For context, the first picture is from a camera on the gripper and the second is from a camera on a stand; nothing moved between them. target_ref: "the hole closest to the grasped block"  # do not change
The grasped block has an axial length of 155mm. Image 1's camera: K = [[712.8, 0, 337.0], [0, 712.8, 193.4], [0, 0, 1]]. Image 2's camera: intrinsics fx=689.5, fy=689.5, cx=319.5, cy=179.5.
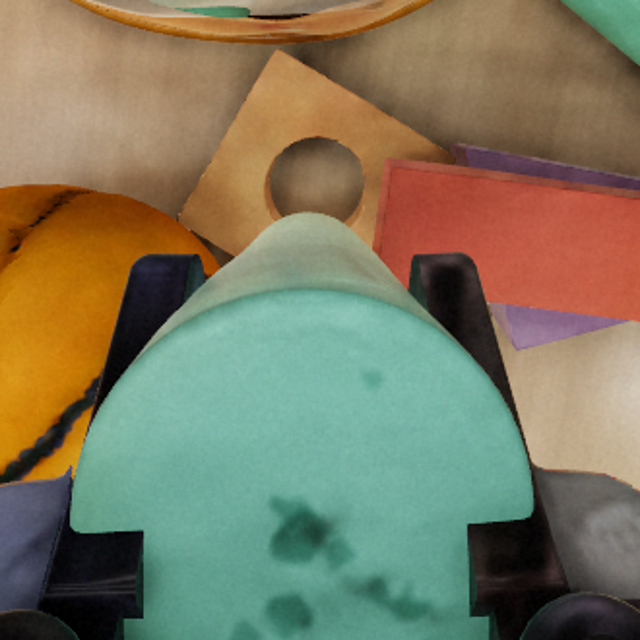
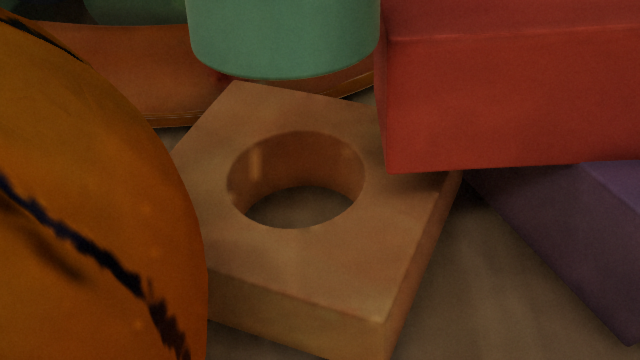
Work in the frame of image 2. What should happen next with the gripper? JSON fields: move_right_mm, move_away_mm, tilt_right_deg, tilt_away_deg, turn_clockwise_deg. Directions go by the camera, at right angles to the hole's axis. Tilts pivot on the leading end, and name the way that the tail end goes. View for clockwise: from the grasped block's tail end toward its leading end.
{"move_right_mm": -0.5, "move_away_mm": 18.9, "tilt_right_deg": -2, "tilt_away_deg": -7, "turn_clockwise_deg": 0}
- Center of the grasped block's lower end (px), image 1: x=308, y=274
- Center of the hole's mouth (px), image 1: x=316, y=190
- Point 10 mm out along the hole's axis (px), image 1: x=315, y=193
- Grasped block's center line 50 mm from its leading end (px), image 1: x=307, y=301
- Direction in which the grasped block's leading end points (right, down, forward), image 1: [-0.04, -0.01, 1.00]
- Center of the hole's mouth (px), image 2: x=297, y=176
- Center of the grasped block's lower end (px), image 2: x=285, y=41
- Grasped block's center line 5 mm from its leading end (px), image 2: x=284, y=17
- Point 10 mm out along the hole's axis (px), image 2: x=294, y=147
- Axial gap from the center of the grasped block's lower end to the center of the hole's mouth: 52.0 mm
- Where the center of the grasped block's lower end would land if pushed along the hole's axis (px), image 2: x=303, y=225
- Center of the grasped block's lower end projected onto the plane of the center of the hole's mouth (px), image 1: x=314, y=241
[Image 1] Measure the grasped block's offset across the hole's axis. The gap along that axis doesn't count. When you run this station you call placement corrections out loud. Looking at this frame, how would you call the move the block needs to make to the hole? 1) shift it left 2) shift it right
2
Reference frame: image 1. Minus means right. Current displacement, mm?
0.8 mm
